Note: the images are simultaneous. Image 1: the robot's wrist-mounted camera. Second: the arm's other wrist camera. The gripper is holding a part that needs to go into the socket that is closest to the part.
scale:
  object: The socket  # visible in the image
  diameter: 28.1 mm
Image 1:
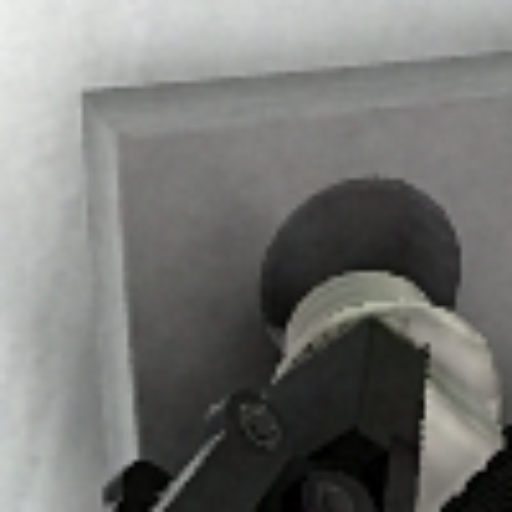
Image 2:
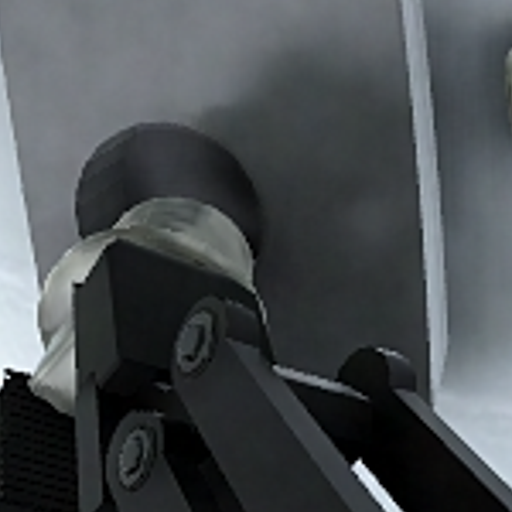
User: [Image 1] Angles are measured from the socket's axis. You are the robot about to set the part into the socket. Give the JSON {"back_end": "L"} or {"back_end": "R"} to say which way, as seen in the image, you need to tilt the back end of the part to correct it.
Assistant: {"back_end": "R"}
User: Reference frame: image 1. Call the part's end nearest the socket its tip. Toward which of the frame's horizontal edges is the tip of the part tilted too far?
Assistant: Toward the top edge
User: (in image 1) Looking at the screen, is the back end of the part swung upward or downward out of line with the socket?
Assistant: downward
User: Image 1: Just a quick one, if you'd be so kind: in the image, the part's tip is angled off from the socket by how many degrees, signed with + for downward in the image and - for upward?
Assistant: -6.4°
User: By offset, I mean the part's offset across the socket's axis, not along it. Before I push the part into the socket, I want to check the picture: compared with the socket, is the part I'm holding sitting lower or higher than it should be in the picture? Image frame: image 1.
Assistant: lower
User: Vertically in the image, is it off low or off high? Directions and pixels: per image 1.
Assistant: Low
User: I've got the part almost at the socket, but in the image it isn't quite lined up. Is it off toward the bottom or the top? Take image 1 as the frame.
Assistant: bottom
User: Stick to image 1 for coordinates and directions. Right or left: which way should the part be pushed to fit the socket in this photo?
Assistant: It should be pushed to the right.
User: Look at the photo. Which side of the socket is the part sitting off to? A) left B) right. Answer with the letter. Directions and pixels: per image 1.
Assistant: A
